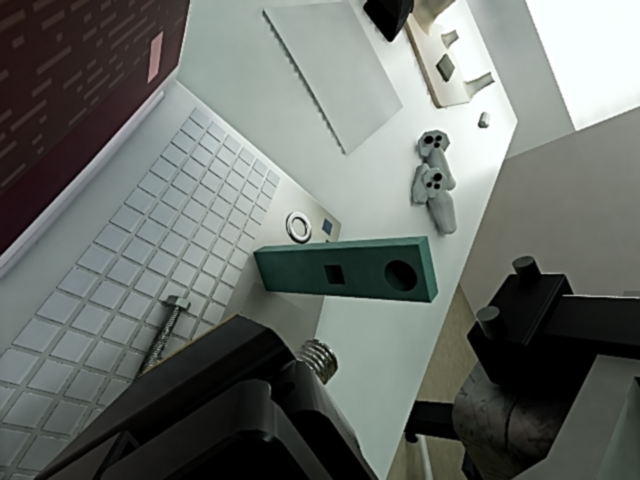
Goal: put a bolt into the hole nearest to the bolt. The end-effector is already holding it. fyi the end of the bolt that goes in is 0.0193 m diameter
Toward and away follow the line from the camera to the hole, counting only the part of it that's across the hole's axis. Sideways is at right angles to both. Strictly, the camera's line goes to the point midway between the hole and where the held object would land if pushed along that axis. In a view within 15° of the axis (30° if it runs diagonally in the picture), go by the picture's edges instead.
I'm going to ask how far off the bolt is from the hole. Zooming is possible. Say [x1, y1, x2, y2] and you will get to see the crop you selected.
[240, 230, 420, 410]
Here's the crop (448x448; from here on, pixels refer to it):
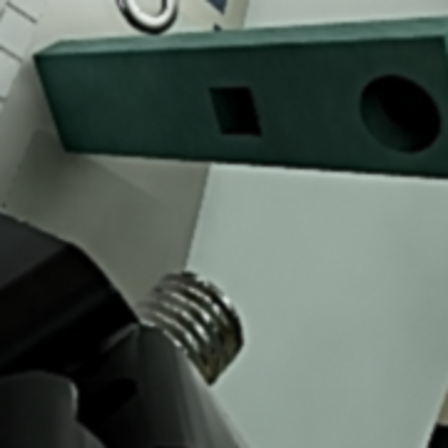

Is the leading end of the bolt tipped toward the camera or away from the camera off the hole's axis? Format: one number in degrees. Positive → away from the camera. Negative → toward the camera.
-5

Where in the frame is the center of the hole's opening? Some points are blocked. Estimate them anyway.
(398, 114)

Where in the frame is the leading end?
(206, 310)

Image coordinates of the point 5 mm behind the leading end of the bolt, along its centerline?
(189, 328)

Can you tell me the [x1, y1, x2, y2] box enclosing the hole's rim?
[359, 75, 439, 152]

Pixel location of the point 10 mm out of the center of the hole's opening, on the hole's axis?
(382, 131)

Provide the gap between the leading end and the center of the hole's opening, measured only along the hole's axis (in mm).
86.0 mm

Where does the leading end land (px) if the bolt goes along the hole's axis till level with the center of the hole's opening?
(397, 112)
